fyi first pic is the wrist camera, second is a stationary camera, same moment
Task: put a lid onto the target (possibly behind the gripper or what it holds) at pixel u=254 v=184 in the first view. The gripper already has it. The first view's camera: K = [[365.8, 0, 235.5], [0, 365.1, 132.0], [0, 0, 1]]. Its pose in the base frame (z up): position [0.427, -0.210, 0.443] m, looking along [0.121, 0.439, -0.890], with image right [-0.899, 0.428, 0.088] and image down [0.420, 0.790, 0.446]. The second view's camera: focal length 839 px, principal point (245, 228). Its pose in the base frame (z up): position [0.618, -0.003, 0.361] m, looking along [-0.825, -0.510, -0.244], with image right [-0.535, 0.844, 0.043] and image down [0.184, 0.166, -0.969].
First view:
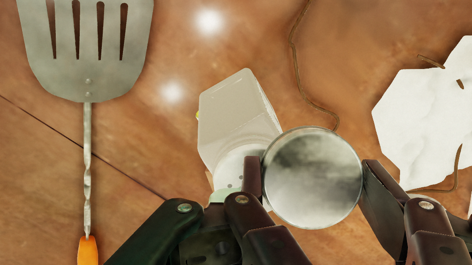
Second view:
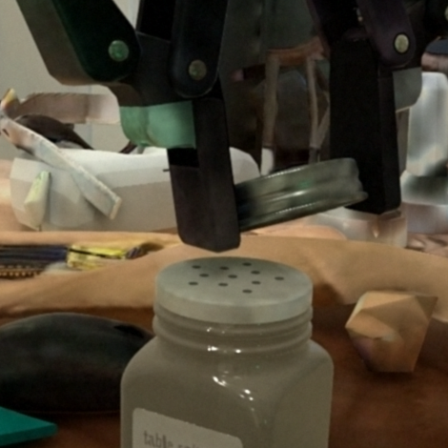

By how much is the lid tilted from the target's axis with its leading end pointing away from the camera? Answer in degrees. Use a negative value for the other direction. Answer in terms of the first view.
23
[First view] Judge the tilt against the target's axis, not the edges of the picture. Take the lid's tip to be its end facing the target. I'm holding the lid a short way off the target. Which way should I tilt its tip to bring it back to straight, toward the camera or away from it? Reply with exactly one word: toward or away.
toward
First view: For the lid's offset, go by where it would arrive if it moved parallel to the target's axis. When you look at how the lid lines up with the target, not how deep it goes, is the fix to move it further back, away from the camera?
Yes
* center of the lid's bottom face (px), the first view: (308, 175)
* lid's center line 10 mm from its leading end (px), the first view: (312, 179)
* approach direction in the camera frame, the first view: [-0.09, -0.45, 0.89]
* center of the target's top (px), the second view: (234, 276)
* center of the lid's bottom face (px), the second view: (287, 219)
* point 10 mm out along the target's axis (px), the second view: (236, 237)
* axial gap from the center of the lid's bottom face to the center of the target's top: 10.2 mm
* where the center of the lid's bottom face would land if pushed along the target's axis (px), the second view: (285, 255)
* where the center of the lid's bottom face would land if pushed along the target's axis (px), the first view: (302, 163)
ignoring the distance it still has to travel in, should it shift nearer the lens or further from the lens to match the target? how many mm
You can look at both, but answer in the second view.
nearer the lens, 21.5 mm
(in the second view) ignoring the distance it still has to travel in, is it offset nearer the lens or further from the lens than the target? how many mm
further from the lens, 21.5 mm
